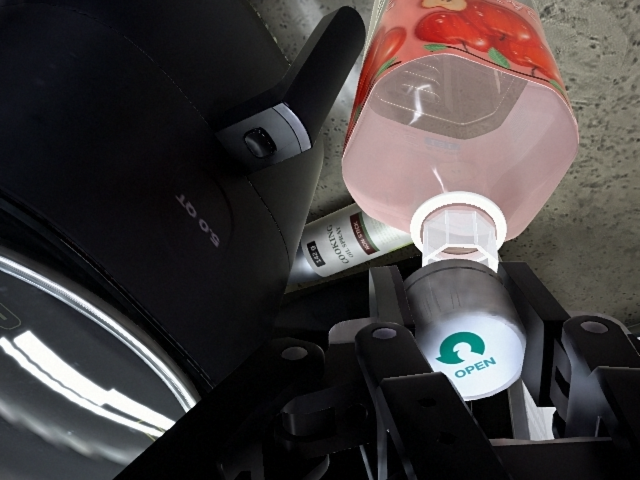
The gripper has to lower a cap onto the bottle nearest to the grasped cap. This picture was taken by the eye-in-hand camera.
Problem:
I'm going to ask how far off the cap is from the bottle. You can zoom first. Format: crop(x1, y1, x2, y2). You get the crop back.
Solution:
crop(270, 70, 640, 440)
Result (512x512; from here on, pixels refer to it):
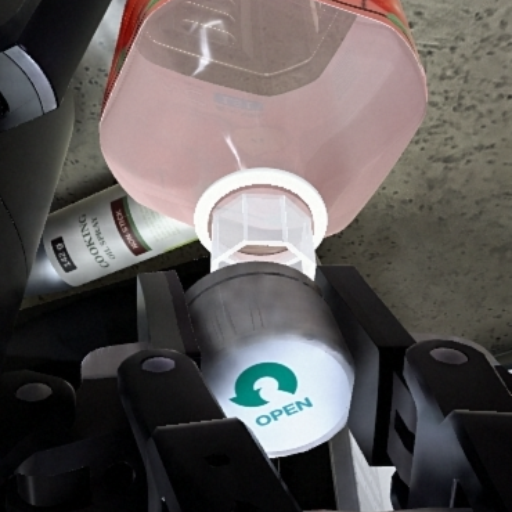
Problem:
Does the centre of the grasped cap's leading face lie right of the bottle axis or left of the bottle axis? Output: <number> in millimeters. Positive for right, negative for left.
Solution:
-3.1
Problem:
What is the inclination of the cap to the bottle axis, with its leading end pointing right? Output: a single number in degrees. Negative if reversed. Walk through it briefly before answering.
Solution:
Leading end at (249, 327)
20 mm back along its center line: (269, 396)
If it were straight, that would be at (253, 409)
The difference has a component of 17.3 px right
At about 5.78 px/mm, that's 17.3 / 5.78 = 3.0 mm
Its tail end leans asin(3.0 / 20) = 9° that way, so its leading end points left
Answer: -9
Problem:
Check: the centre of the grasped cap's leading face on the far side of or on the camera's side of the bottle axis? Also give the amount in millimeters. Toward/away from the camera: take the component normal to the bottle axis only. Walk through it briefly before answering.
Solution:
Leading end at (249, 327), bottle at (262, 278)
Gap along the axis ≈ 29.7 mm
Pushed straight on, it lands at (245, 230)
Its miss has a component of 49.2 px towards the camera
Scale that way ≈ 3.25 px/mm
Offset = 49.2 / 3.25 = 15.1 mm
Answer: camera's side, 15.1 mm
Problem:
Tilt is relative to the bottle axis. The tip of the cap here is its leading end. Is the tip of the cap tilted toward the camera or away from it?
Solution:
away
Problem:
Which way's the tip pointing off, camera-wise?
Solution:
Away from the camera.
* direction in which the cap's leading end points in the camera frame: [0.01, -0.51, 0.86]
